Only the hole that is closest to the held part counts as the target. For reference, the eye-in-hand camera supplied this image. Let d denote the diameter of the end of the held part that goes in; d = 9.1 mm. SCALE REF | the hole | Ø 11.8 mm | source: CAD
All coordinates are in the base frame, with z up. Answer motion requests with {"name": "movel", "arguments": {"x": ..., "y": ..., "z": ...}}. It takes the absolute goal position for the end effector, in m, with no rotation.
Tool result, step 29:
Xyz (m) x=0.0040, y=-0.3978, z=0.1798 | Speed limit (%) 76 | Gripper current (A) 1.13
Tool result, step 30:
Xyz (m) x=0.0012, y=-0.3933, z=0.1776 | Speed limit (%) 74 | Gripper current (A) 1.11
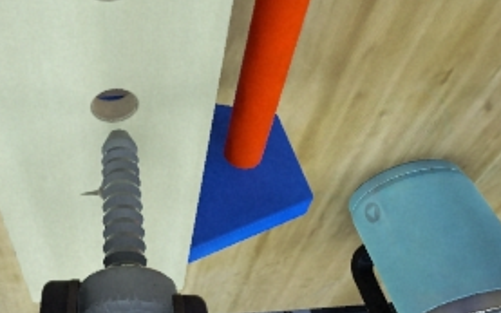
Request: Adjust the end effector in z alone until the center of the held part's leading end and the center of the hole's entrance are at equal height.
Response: {"name": "movel", "arguments": {"x": 0.0012, "y": -0.3933, "z": 0.1663}}
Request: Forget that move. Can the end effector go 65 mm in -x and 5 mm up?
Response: {"name": "movel", "arguments": {"x": -0.0638, "y": -0.3933, "z": 0.1826}}
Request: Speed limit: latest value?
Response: 74%
